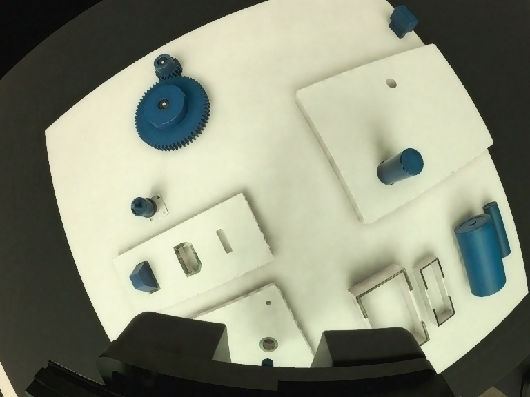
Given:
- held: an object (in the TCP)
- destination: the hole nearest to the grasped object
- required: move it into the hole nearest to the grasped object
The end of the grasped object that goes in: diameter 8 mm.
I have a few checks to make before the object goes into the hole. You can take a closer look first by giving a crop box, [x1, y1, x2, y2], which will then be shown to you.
[220, 297, 320, 397]
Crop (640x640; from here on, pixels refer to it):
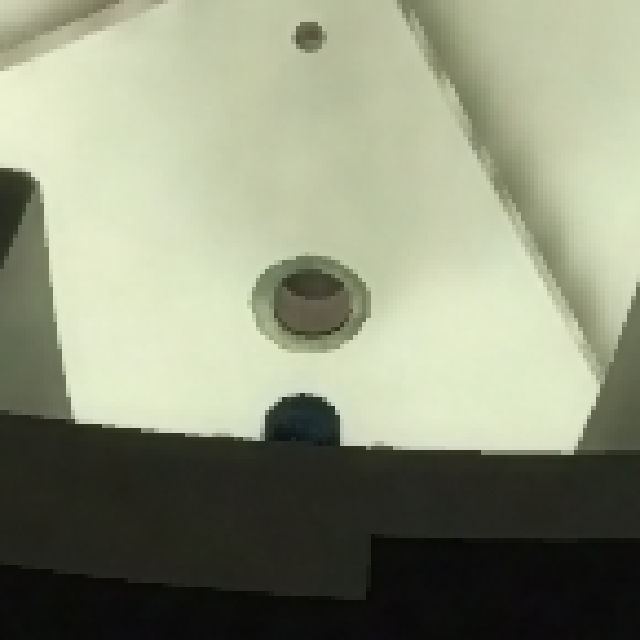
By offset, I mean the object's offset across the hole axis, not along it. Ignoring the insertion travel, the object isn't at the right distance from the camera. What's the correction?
Bring it closer to the camera.
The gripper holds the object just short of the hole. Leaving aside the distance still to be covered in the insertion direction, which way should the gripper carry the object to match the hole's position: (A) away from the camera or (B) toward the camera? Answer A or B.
B
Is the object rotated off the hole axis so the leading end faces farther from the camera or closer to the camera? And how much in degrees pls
Can't tell exactly from this view: probably between 6° closer and 28° farther. I'd look again from closer, or from another side.
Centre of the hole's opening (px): (311, 304)
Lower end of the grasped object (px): (302, 423)
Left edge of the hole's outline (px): (271, 301)
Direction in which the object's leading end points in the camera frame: [0.04, 0.16, 0.99]
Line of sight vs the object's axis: 27°
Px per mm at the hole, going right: 9.1
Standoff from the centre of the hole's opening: 1.4 cm
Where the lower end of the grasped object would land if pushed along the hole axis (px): (307, 361)
